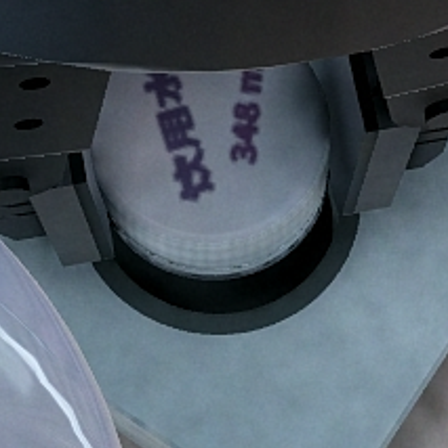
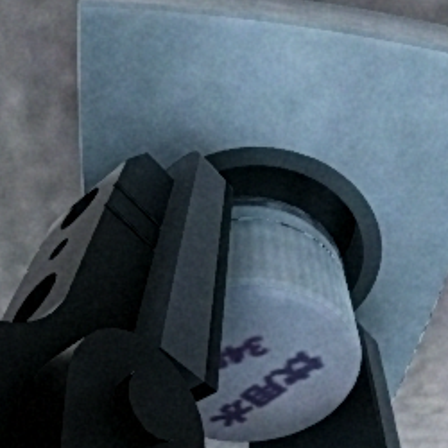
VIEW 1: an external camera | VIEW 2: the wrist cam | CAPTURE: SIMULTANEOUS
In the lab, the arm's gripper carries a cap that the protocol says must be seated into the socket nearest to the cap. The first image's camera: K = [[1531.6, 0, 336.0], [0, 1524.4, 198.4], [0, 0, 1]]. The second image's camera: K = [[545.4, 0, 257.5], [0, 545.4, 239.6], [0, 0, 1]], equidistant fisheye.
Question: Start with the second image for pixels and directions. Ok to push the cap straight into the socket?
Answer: Not yet. Tilt the cap's rear end 5° to the left and 2° further from the camera, pivoting on its leading end. Shift the cap 2.1 mm to the right and 2.2 mm nearer to the camera. Then guide it straight in.
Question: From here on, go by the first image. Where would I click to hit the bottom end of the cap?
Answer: [213, 166]
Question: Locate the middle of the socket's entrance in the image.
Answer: [218, 195]
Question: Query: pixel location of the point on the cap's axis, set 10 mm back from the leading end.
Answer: [213, 146]
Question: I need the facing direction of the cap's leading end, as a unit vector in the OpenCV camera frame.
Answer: [-0.08, 0.23, 0.97]
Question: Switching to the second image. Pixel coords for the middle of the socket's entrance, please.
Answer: [258, 260]
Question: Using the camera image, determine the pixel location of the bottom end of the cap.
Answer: [243, 285]
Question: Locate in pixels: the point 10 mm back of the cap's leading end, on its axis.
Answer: [245, 329]
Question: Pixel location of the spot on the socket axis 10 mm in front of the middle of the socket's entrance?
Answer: [255, 302]
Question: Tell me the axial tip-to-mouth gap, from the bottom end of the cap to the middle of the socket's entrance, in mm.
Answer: 3.9
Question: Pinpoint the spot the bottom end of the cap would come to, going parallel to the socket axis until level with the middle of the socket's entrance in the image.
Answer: [244, 269]
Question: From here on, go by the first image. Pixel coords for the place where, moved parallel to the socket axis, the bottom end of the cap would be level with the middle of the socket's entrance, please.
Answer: [212, 175]
